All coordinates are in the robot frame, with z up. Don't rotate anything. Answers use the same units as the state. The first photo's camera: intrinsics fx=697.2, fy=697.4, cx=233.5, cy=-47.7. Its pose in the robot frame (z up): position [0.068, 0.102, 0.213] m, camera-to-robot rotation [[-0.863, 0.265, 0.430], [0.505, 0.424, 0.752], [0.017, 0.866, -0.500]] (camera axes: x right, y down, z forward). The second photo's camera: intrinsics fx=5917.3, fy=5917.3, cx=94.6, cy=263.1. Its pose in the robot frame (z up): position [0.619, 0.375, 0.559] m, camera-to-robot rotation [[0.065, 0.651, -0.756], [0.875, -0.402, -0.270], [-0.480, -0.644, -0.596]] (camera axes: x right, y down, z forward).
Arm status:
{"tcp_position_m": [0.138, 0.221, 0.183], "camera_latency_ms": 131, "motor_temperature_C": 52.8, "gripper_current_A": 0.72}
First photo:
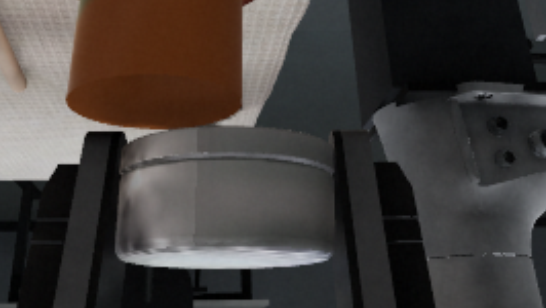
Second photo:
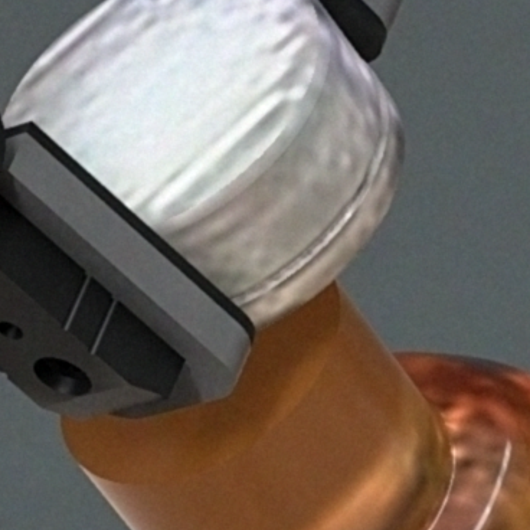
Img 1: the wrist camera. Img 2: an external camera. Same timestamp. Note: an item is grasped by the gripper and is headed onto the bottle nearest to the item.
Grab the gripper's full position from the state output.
[0.138, 0.221, 0.183]
